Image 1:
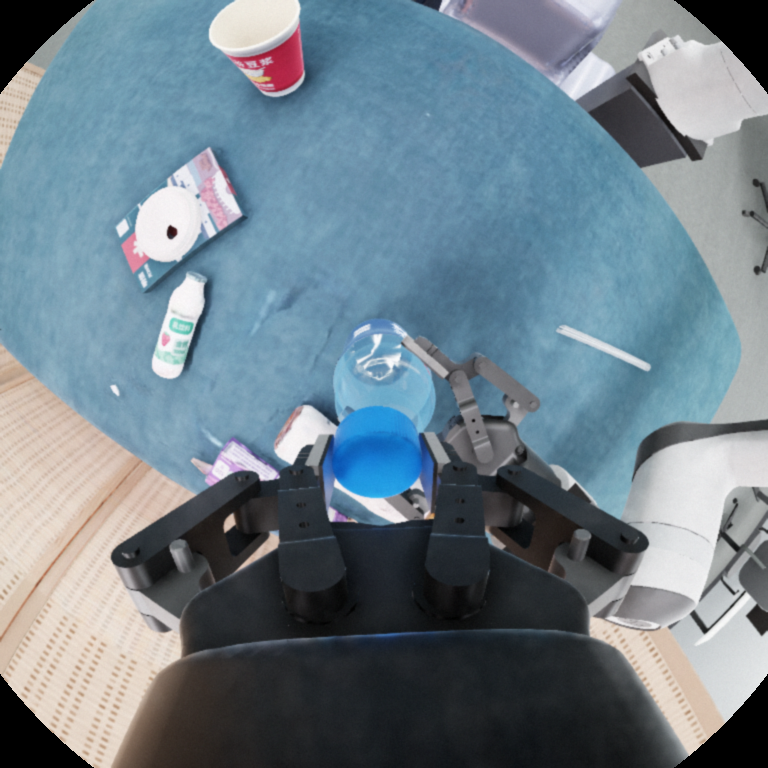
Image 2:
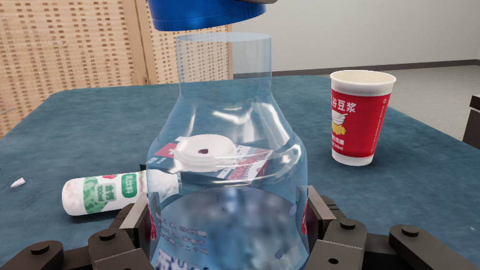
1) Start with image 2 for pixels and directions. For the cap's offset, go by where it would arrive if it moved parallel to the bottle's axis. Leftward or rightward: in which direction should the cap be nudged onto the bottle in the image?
Rightward

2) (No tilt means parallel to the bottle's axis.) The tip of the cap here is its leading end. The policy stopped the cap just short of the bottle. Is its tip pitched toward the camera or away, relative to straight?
Its tip is pitched away from the camera.

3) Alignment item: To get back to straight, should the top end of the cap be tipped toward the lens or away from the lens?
The top end should be tipped 5° away from the lens.

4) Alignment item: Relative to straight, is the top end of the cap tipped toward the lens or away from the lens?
The top end is tipped 5° toward the lens.

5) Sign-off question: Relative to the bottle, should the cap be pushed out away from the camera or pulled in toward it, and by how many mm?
In toward the camera, 5.7 mm

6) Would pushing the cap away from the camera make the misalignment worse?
Yes

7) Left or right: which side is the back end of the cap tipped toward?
Left

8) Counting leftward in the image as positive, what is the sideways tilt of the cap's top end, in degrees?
7°
